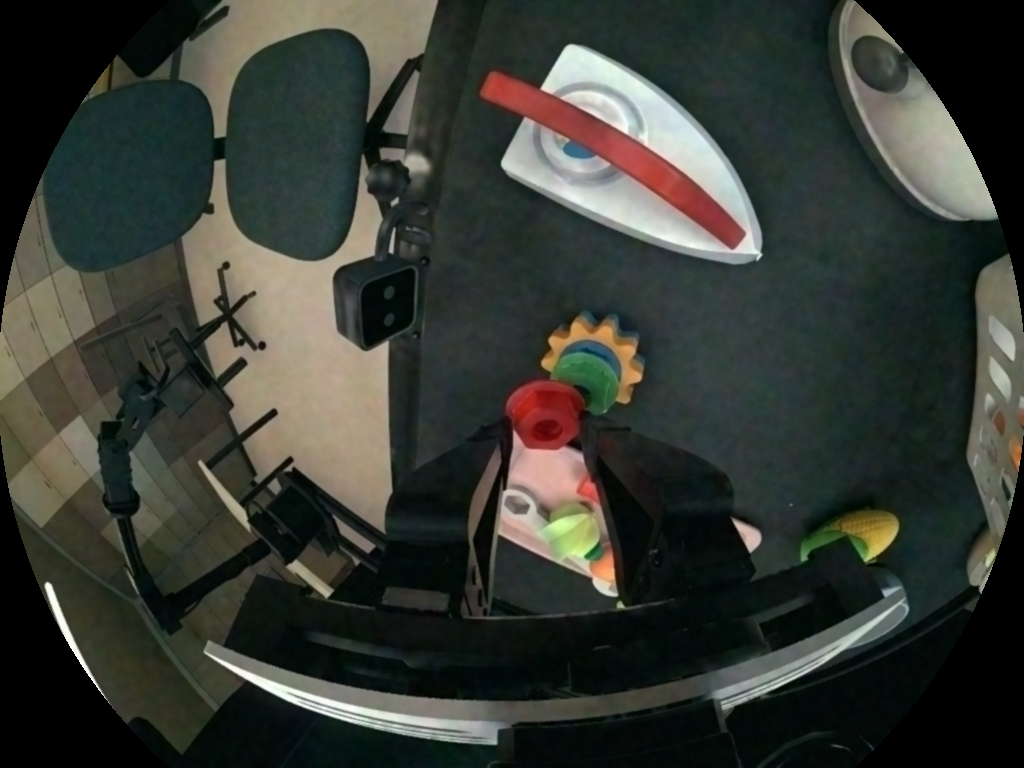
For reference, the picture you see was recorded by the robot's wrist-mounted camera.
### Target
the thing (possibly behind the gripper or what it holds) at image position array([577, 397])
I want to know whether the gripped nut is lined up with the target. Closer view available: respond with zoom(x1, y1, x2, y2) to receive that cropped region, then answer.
zoom(480, 310, 630, 460)
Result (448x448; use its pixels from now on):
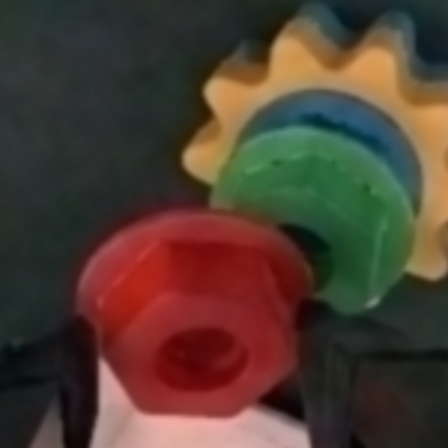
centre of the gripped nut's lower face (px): (194, 298)
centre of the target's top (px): (292, 260)
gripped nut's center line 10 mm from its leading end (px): (200, 347)
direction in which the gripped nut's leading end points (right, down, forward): [-0.01, -0.63, 0.78]
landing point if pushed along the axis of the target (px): (225, 244)

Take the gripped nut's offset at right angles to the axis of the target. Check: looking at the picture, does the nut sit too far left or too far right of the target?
Too far left

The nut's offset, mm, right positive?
-10.4 mm

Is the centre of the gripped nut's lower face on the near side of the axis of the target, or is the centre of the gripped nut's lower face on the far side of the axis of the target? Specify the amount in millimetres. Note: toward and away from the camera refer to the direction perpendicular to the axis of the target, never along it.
far side, 3.3 mm

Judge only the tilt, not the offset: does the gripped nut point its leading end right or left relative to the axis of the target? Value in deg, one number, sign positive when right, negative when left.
-24
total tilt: 24°
